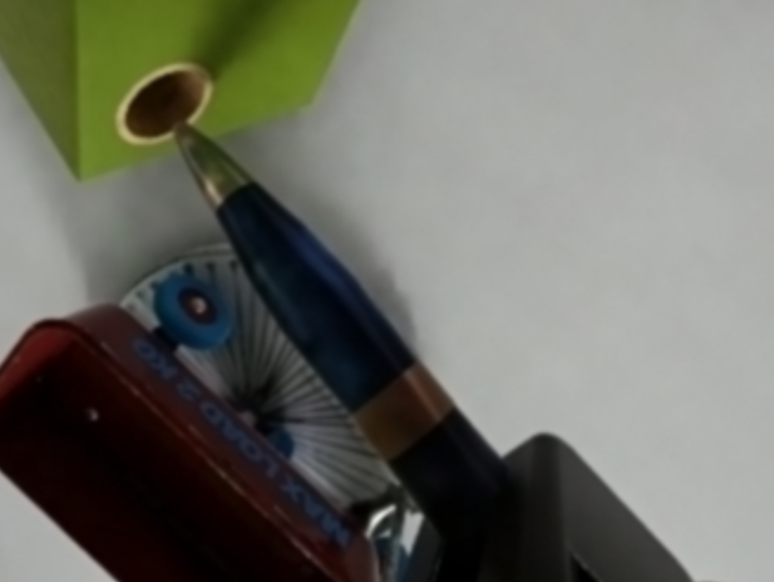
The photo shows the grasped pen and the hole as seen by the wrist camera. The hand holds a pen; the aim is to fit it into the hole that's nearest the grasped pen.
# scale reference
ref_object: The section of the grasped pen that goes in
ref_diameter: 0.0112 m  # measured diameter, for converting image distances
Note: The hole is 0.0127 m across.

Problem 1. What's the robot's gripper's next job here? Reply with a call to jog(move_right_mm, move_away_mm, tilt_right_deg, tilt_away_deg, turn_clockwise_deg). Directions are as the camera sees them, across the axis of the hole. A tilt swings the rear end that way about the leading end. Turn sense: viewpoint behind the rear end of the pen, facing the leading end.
jog(0.2, -1.6, -1, 0, 0)

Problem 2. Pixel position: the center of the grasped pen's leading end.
[179, 126]

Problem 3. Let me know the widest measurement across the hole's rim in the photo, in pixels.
89 px

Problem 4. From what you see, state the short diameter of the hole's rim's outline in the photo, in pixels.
53 px

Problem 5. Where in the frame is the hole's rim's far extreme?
[180, 125]

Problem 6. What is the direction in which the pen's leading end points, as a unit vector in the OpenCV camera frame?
[-0.60, -0.73, 0.32]

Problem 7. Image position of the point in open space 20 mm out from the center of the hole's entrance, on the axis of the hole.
[243, 210]

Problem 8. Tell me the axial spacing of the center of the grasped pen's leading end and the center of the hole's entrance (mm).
3 mm

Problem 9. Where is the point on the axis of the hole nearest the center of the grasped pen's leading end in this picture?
[177, 120]

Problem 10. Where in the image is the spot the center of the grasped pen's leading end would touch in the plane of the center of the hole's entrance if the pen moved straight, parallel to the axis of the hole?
[168, 112]

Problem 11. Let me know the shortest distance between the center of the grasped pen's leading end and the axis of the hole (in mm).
2 mm
